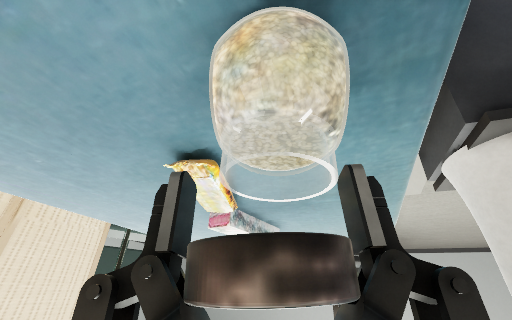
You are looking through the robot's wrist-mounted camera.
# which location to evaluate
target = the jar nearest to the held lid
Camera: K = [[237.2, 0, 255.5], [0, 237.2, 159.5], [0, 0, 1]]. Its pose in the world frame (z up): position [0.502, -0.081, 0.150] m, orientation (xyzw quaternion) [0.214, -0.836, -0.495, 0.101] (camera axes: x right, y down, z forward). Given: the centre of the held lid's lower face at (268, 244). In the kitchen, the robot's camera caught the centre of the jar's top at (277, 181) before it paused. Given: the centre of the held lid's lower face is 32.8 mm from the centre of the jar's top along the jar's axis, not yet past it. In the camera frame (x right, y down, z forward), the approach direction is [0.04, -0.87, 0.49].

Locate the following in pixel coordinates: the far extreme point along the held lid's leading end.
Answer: (269, 250)
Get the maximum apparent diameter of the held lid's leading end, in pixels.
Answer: 163 px
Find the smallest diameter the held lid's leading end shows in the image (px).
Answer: 19 px
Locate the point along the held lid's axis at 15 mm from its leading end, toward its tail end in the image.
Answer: (270, 284)
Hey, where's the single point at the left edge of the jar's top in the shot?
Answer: (219, 181)
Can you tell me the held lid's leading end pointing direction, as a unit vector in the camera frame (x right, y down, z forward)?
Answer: [-0.03, -0.90, 0.43]
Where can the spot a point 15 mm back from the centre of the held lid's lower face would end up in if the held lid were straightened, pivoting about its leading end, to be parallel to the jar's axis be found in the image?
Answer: (267, 284)
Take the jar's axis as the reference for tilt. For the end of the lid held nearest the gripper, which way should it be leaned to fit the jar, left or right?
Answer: left
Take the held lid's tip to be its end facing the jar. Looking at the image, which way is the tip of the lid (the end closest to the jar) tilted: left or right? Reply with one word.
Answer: left
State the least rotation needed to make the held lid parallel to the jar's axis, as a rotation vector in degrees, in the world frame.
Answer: [1, 5, 0]
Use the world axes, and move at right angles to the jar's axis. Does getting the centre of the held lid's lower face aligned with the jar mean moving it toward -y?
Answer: No
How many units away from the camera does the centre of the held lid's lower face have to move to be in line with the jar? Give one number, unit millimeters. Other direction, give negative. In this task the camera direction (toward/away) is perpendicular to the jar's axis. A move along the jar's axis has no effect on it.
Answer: +9.3
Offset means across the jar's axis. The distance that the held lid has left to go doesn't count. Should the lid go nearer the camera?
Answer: No
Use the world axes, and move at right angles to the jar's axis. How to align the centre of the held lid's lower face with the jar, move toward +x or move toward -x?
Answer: -x
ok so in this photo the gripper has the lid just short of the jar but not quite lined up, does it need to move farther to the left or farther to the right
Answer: farther to the right
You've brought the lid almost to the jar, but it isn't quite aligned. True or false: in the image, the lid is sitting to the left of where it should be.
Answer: True
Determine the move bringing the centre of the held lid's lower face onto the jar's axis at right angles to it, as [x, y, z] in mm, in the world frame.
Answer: [-8.1, 6.0, 0.0]
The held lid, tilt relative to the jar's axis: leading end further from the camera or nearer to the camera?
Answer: Nearer
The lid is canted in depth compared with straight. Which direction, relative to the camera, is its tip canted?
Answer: Toward the camera
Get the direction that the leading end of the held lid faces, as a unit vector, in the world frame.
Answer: [0.09, -0.03, -1.00]
